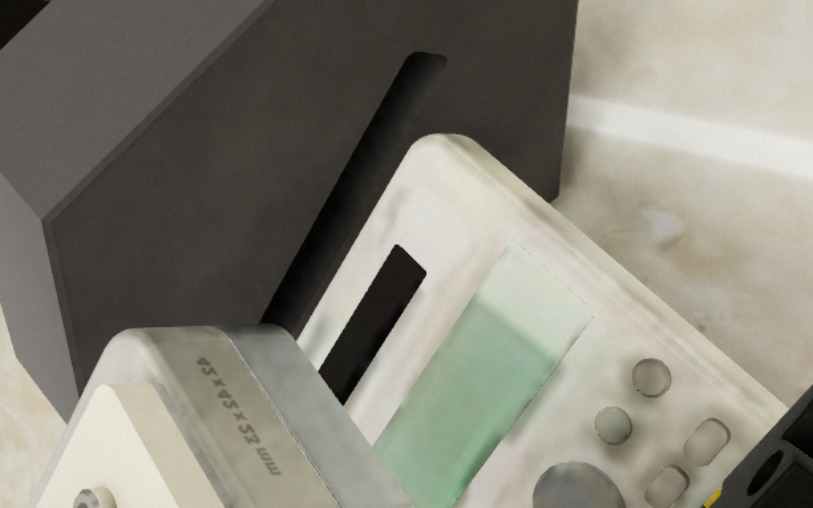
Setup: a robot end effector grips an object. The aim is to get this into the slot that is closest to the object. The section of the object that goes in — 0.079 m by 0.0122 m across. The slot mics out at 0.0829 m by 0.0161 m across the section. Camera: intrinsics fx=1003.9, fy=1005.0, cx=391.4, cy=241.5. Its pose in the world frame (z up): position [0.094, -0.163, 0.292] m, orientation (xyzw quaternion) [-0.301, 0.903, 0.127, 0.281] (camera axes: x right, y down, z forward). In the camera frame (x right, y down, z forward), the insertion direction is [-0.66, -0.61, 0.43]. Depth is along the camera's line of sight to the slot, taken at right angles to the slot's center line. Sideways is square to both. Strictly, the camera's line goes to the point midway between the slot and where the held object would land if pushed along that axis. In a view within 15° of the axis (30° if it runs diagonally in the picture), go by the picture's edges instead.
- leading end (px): (352, 264)
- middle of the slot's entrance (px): (344, 207)
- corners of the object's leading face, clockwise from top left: (414, 131), (446, 132), (299, 376), (266, 385)
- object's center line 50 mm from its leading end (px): (508, 422)
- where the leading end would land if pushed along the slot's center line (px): (314, 228)
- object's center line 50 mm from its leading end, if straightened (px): (511, 419)
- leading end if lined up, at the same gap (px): (381, 242)

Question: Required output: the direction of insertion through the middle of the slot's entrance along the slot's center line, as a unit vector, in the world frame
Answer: [1.00, 0.00, 0.00]

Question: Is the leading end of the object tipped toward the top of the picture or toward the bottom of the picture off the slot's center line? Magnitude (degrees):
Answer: up, 1°

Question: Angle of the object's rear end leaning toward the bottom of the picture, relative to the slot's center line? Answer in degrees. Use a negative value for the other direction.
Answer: 1

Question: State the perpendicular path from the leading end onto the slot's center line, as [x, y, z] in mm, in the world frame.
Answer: [0.0, -5.9, -6.5]

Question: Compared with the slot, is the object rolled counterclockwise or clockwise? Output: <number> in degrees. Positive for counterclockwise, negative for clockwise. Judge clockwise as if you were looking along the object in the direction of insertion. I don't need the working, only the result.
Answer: 1

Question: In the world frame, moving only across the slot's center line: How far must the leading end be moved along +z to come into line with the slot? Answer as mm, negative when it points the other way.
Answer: -6.5

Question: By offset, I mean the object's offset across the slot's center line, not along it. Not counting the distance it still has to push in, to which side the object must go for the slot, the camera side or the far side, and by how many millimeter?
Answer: To the far side, 3.0 mm.

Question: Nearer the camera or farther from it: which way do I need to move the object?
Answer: Farther from it.

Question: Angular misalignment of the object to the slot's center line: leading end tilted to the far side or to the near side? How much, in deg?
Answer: 0°

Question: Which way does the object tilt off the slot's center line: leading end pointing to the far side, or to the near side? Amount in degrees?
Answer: 0°
